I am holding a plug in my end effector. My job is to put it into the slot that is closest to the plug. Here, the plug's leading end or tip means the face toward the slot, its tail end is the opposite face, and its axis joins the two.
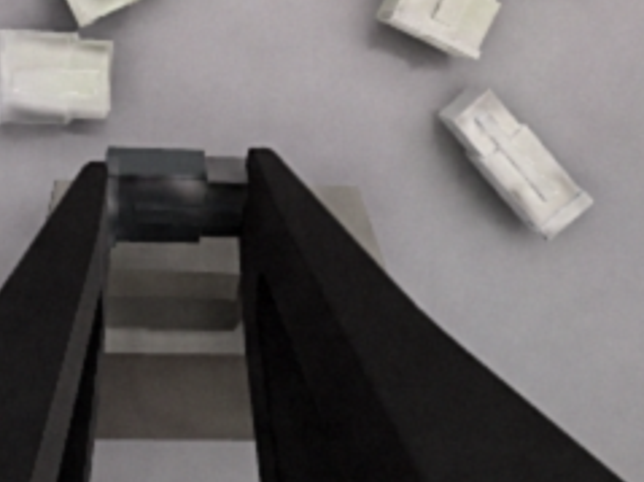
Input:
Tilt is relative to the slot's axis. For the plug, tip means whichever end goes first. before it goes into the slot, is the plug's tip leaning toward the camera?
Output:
yes
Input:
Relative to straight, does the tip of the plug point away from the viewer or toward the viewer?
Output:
toward
